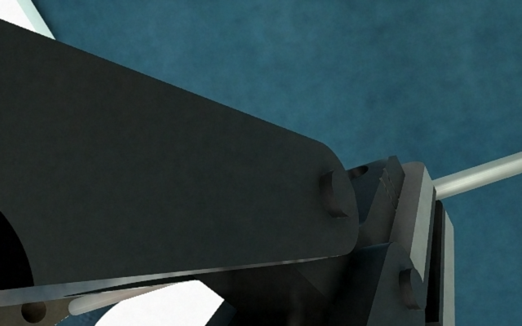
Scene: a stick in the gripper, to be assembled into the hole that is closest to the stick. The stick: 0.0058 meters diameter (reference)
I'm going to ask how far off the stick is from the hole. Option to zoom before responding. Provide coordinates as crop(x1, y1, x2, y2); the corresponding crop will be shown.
crop(0, 156, 170, 326)
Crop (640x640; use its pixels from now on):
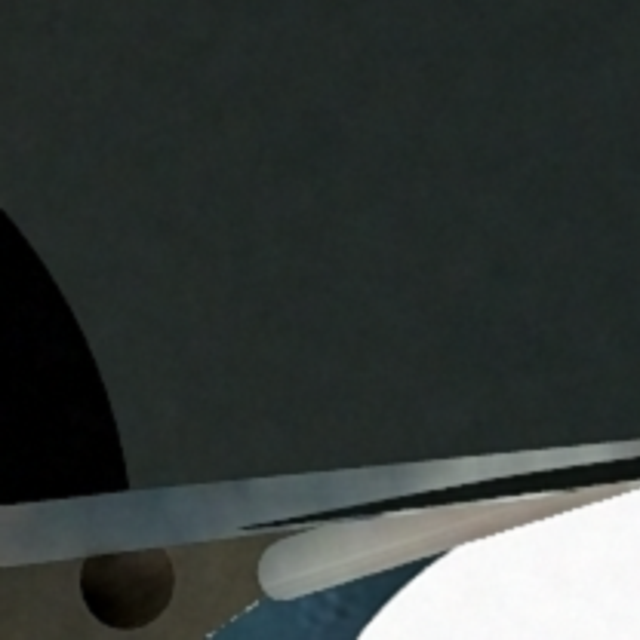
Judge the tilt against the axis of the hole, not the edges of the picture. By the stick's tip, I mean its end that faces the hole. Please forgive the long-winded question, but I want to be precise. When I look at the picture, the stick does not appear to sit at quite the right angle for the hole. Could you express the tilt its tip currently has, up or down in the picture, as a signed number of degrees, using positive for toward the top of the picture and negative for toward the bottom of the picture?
+6°
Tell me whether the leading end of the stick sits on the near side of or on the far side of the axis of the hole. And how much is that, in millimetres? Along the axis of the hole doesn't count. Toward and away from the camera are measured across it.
4.0 mm to the far side
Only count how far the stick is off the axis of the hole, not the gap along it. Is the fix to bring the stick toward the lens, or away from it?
Toward the lens, 4.0 mm.
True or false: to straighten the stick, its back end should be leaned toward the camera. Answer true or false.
false
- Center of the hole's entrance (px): [128, 580]
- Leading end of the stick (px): [280, 571]
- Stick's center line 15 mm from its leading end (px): [378, 539]
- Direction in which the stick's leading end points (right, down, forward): [-0.84, 0.37, 0.41]
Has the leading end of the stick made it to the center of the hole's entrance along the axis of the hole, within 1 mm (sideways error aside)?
No
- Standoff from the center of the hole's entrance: 14.1 mm
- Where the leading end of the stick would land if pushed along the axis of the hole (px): [187, 618]
